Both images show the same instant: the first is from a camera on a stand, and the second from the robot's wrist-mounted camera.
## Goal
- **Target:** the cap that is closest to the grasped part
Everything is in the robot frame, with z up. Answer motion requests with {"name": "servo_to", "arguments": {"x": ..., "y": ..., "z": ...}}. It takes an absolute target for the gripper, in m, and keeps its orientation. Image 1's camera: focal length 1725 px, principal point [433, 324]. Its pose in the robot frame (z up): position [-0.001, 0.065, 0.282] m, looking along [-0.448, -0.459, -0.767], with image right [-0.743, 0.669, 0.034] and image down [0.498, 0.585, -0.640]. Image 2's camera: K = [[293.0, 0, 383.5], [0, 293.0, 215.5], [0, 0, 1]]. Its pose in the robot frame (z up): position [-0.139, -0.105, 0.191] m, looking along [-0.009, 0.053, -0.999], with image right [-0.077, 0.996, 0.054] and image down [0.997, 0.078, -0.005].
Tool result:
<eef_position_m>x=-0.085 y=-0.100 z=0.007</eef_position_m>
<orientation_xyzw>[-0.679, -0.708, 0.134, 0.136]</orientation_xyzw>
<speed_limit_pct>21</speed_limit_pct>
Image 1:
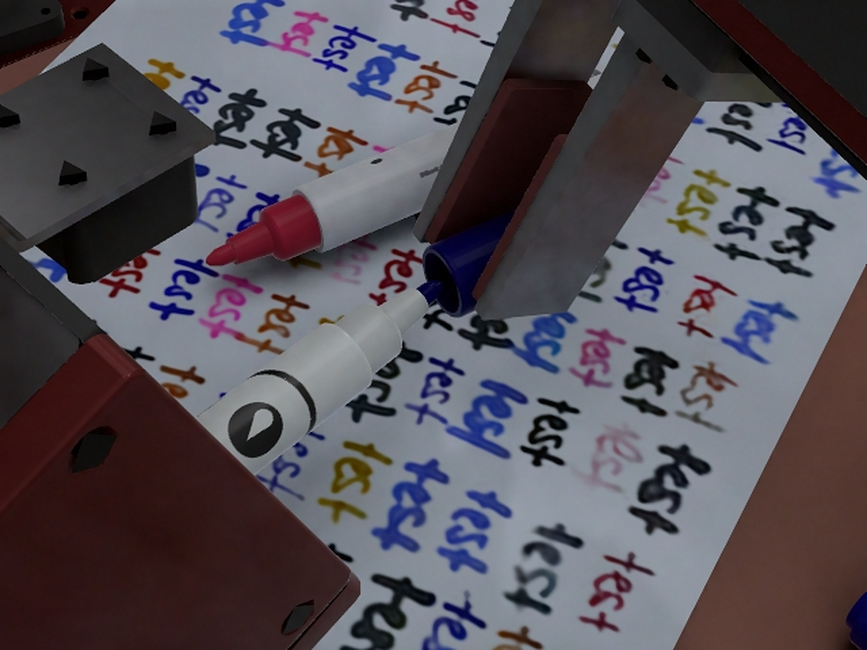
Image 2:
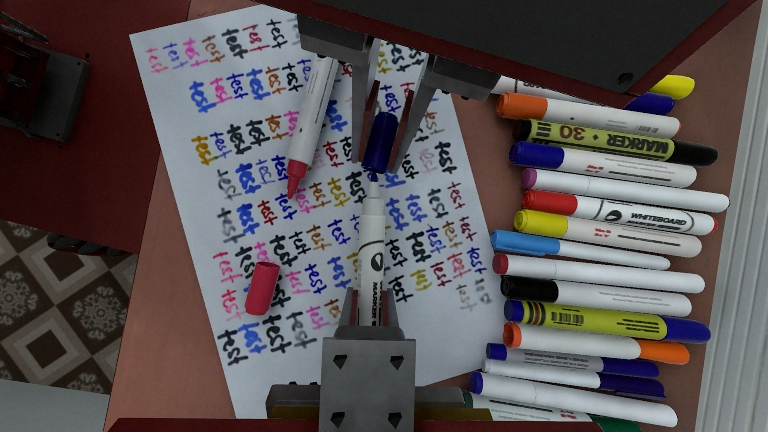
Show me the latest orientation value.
[-0.679, -0.708, 0.134, 0.136]
